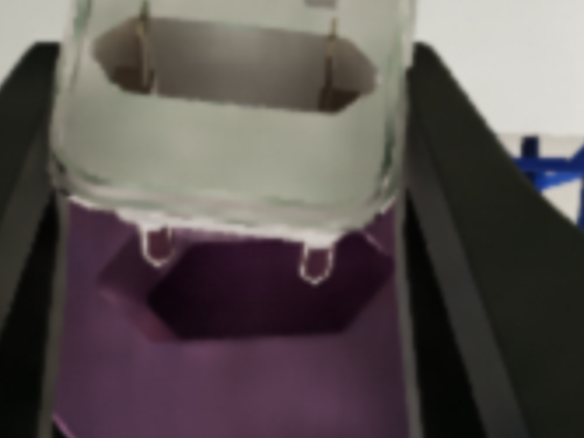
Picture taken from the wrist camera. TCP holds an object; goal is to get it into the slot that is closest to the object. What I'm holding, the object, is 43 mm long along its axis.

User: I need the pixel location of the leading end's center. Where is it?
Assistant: [236, 263]
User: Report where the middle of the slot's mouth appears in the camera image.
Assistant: [243, 274]
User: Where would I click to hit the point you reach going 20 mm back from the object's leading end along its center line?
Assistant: [235, 172]
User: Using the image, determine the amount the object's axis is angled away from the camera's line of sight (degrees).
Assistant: 28°
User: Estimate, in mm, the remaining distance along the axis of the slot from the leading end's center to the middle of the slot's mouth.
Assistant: Unclear when looking along the axis: probably 0 to 16 mm. A look from the side would settle it.
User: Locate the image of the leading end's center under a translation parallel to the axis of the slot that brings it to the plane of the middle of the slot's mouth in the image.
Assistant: [243, 268]
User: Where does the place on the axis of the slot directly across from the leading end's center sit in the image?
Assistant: [235, 270]
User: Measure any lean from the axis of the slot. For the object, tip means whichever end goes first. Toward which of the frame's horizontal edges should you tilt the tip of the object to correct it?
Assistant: Toward the top edge
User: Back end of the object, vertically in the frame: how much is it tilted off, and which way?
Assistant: 22°, up
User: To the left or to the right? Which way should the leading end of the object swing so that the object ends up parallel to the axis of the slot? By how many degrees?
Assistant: Right, 9°
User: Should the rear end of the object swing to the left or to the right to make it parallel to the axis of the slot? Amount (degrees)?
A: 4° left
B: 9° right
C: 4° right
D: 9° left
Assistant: D
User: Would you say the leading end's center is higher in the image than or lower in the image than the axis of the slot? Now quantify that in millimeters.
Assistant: Higher, 1 mm
